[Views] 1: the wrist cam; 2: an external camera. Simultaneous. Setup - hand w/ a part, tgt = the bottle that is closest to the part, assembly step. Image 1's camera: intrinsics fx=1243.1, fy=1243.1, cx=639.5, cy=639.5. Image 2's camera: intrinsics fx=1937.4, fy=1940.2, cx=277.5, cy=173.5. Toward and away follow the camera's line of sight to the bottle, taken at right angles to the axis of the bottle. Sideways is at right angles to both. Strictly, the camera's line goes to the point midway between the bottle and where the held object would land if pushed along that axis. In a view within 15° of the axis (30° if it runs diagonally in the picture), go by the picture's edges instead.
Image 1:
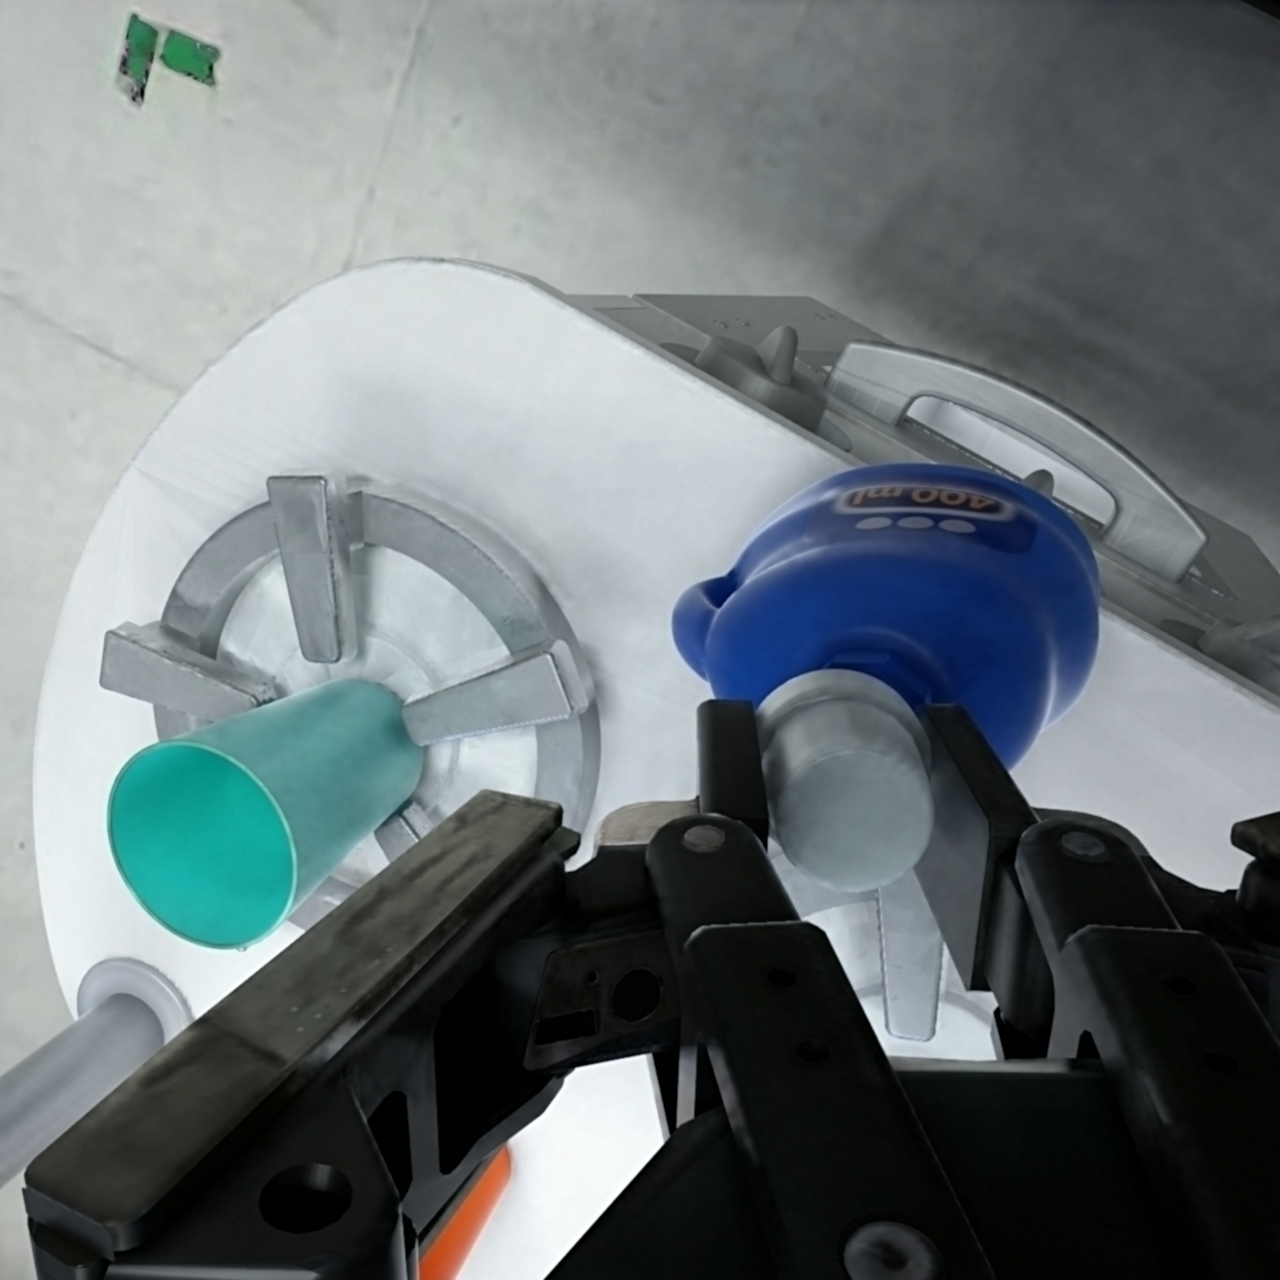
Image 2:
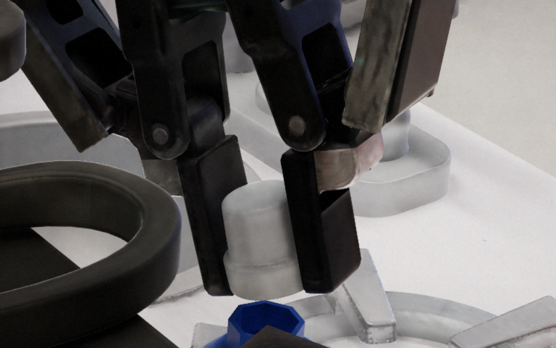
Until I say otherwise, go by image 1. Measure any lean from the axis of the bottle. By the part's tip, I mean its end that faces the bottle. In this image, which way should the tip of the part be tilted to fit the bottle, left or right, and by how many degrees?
Right, 14.3 degrees
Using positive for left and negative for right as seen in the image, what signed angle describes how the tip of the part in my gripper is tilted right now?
14.3°
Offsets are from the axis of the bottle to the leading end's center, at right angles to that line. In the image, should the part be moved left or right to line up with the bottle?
Right
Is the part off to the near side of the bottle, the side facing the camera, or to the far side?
far
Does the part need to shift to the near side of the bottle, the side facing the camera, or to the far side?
near
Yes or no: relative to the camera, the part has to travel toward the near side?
Yes
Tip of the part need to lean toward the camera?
Yes
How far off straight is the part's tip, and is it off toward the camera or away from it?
7.6°, away from the camera
